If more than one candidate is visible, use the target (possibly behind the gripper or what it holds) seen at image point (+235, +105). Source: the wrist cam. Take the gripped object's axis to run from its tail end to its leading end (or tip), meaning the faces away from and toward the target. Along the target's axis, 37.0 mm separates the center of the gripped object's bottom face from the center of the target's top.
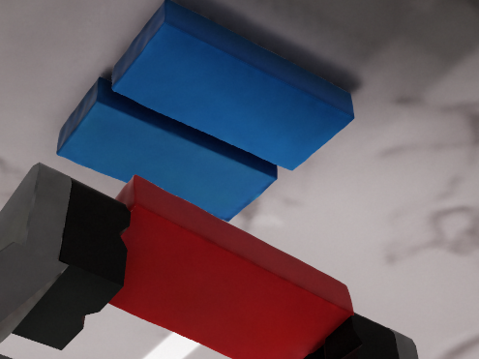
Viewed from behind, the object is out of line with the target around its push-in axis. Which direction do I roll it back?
Counterclockwise
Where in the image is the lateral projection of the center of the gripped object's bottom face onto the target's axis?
[237, 270]
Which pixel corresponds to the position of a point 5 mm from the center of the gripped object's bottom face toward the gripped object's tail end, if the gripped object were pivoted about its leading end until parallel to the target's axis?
[212, 296]
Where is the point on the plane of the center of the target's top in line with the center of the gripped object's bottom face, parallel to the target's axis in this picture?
[213, 105]
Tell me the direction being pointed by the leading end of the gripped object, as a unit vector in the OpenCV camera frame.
[-0.06, -0.64, 0.76]
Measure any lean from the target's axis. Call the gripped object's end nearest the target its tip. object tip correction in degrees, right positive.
4
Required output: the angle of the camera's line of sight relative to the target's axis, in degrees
46
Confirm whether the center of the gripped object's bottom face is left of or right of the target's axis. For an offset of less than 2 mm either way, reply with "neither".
Left
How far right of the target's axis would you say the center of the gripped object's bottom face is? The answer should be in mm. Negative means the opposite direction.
-4.2
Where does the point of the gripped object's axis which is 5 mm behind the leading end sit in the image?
[214, 291]
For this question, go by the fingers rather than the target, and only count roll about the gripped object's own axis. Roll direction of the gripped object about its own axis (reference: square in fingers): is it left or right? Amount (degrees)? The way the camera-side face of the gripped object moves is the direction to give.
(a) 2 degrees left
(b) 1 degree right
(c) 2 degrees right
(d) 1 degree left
c
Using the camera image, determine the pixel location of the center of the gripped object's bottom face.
[212, 270]
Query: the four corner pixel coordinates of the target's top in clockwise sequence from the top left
[164, 21], [357, 118], [292, 173], [108, 92]
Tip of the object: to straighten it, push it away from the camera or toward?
Toward
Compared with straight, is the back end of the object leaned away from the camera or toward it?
Toward the camera
